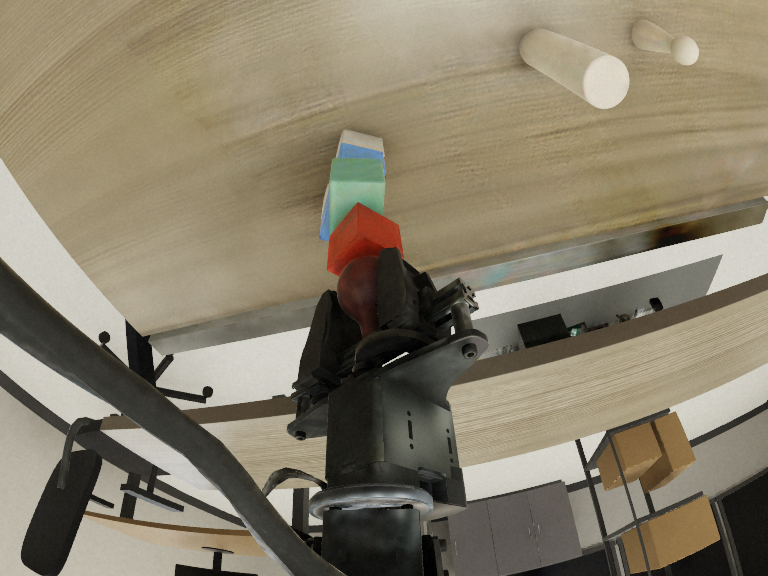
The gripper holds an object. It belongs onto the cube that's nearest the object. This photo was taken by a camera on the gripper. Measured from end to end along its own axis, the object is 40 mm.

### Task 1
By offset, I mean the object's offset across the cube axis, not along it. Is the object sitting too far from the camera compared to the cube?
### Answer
Yes
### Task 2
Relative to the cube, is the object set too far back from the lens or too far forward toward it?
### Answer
Too far back from the lens, 3.1 mm.
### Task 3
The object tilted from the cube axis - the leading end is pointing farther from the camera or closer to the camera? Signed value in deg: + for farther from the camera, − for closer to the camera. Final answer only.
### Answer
0
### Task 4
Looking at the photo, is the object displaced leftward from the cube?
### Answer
No
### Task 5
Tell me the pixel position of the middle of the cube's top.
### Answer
[364, 265]
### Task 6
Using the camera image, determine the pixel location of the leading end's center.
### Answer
[370, 276]
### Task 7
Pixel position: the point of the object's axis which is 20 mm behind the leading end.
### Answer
[371, 306]
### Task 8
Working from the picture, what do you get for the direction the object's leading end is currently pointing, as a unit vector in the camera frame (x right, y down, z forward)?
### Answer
[-0.05, -0.70, 0.71]
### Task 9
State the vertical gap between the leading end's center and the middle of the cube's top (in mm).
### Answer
5.5
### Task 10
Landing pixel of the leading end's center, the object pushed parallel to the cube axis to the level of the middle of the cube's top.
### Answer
[369, 269]
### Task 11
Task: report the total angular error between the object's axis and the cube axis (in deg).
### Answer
1
